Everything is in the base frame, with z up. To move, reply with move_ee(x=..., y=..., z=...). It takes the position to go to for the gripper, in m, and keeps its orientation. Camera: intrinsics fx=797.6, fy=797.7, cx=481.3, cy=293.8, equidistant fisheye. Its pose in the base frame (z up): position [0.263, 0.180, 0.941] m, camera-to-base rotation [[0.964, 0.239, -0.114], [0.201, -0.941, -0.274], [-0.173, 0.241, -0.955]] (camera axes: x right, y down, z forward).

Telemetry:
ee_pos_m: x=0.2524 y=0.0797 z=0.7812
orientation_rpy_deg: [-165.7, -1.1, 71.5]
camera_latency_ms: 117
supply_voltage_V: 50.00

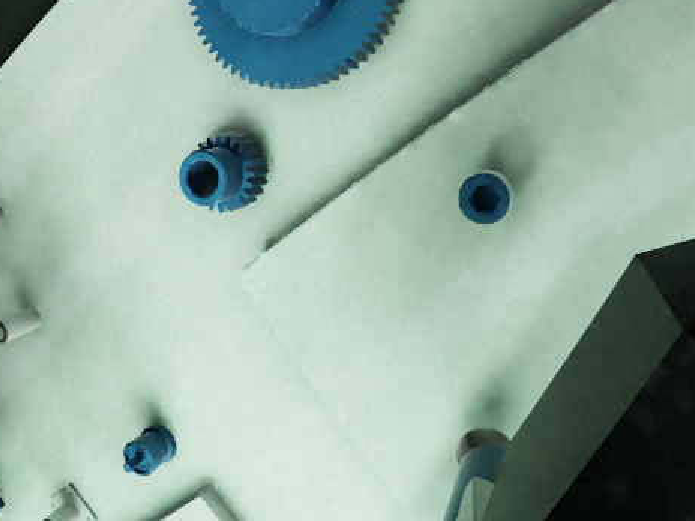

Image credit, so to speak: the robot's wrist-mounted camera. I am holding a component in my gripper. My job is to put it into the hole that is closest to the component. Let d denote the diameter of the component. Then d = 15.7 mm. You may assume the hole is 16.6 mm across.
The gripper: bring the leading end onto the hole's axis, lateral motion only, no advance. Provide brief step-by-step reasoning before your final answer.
Now at x=0.2524 y=0.0797 z=0.7812
Move by x=-0.0026 y=-0.0026 z=0.0000
x: 0.2524 - 0.0026 = 0.2498
y: 0.0797 - 0.0026 = 0.0771
z: 0.7812 + 0.0000 = 0.7812
Final answer: move_ee(x=0.2498, y=0.0771, z=0.7812)

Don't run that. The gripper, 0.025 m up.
move_ee(x=0.2524, y=0.0797, z=0.8062)
